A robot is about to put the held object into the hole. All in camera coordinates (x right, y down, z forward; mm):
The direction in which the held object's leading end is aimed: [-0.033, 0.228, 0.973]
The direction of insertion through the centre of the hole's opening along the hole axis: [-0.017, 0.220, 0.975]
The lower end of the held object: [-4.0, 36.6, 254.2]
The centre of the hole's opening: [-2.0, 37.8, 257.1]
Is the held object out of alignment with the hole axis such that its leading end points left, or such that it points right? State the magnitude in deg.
Left, 1°
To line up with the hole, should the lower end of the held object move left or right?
Right
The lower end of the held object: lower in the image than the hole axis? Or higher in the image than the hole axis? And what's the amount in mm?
Higher, 0.6 mm
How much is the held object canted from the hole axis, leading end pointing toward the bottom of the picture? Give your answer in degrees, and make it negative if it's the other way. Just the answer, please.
0
